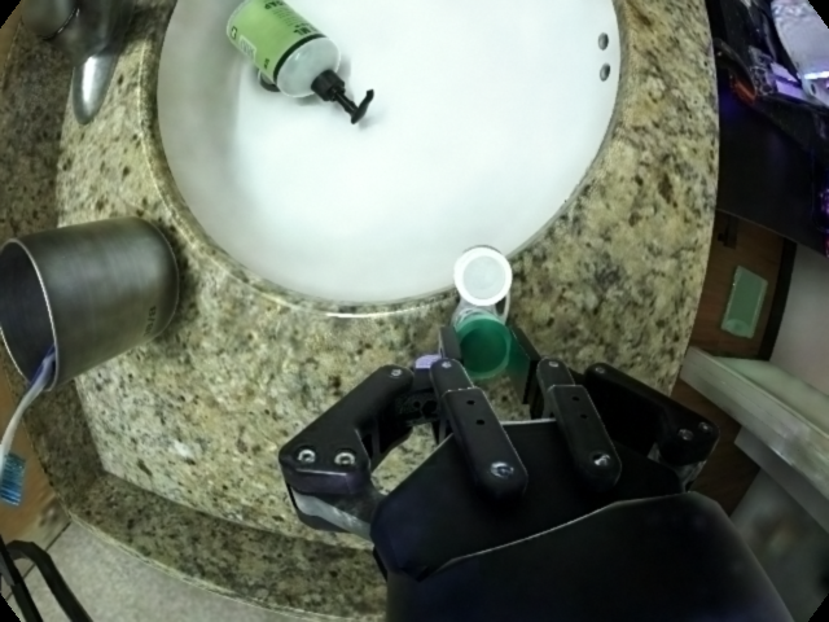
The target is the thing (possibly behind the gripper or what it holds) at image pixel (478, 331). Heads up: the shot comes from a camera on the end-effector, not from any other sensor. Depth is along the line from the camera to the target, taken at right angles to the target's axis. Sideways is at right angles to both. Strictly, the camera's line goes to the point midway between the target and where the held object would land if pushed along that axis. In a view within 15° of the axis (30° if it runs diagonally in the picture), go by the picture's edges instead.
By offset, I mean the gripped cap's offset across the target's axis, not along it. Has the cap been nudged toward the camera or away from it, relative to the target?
Toward it

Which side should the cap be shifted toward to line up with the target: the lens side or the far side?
the far side

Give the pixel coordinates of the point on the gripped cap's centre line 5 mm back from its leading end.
(481, 347)

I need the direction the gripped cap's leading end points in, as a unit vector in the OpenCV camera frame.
[0.01, -0.26, 0.96]

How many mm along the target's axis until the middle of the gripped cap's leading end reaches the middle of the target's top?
20.2 mm

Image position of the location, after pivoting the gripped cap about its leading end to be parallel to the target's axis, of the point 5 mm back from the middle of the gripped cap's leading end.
(481, 347)

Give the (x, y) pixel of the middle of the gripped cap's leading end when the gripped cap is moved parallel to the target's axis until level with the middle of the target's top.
(473, 330)
